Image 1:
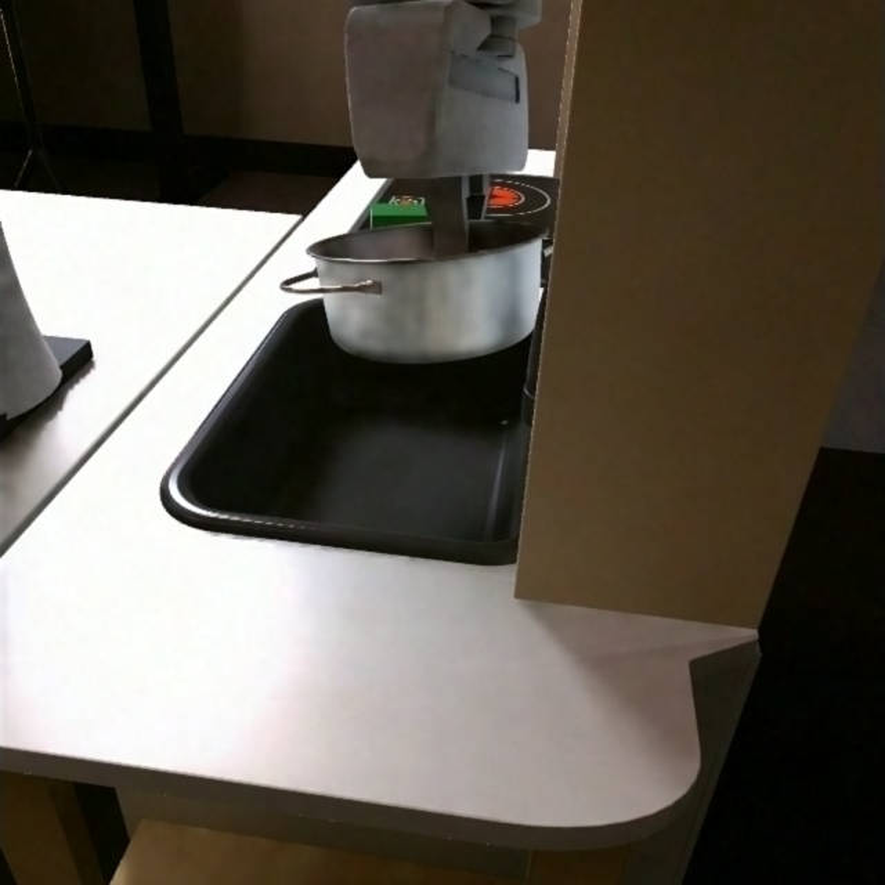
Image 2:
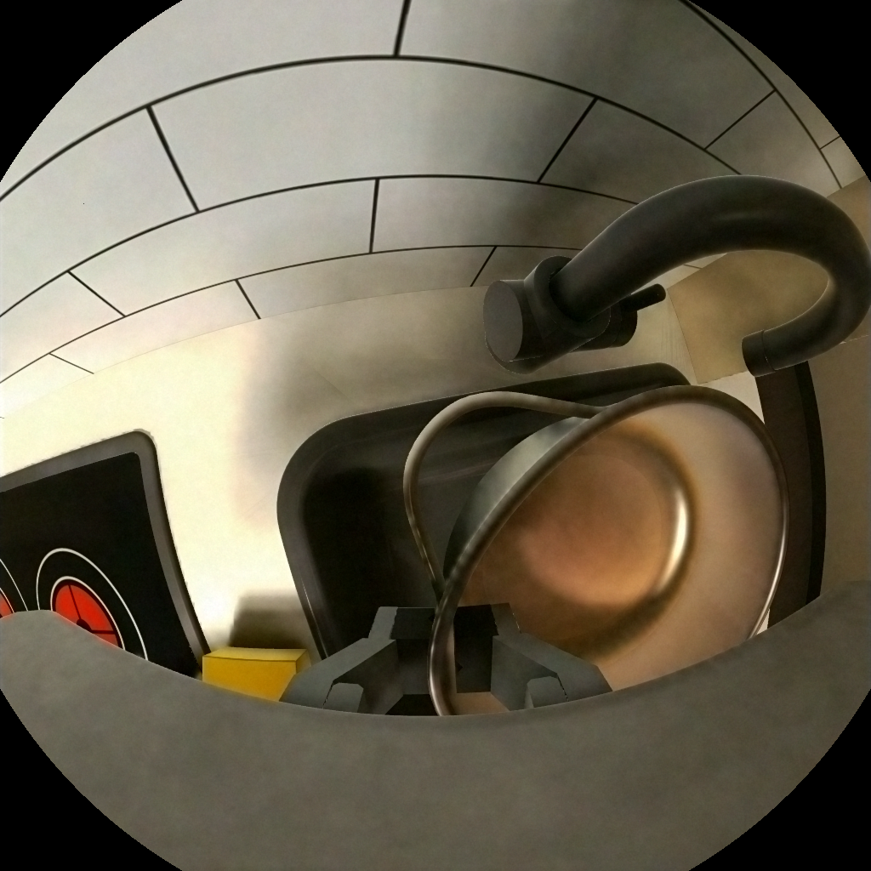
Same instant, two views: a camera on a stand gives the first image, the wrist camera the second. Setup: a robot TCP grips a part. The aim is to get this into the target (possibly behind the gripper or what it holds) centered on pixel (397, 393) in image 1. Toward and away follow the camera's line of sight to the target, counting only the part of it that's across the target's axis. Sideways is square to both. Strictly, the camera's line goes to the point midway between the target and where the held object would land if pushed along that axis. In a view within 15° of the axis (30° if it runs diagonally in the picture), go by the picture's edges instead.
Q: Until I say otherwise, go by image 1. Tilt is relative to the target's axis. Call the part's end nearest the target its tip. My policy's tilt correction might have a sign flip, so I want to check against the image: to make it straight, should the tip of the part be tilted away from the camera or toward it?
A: The tip should be tilted away from the camera.

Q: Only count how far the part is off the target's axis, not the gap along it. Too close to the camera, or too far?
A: Too far.

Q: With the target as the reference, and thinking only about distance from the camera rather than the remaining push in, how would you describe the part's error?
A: Further from the camera than the target

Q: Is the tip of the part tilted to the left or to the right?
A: The tip is tilted to the right.

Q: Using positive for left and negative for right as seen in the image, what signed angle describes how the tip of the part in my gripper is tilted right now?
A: -6.5°

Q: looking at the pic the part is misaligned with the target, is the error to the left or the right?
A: to the right

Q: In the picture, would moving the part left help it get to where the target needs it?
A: Yes

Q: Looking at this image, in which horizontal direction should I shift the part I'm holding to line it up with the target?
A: To the left.
